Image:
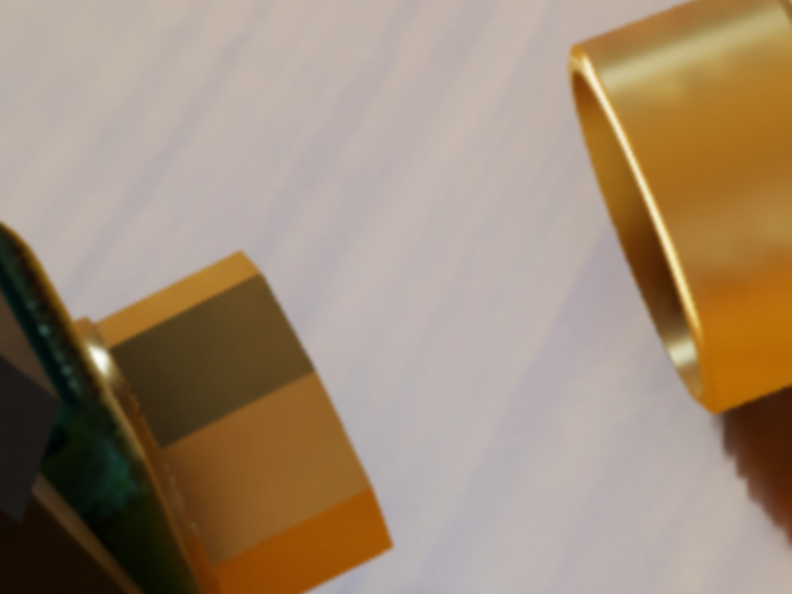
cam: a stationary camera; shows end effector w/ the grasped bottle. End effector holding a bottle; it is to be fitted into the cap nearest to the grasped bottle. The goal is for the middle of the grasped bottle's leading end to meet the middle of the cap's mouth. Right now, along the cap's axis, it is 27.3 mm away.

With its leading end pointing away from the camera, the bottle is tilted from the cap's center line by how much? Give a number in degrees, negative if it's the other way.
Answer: 2
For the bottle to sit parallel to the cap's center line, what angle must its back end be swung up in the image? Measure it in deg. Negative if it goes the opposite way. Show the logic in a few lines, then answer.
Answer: Leading end at [321, 396]
10 mm back along its center line: [201, 452]
If it were straight, that would be at [198, 444]
The difference has a component of 9.3 px down in the image
At about 13.23 px/mm, that's 9.3 / 13.23 = 0.7 mm
Its back end leans asin(0.7 / 10) = 4° that way, so its leading end points up in the image
Answer: 4
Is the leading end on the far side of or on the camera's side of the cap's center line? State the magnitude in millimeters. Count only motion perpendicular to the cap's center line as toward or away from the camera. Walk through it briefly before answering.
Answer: Leading end at [321, 396], cap at [636, 232]
Gap along the axis ≈ 27.3 mm
Pushed straight in, it lands at [656, 268]
Its miss has a component of 5.7 px towards the camera
Scale that way ≈ 1.4 px/mm
Offset = 5.7 / 1.4 = 4.1 mm
Answer: 4.1 mm to the camera's side
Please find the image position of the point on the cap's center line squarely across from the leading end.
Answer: [304, 359]
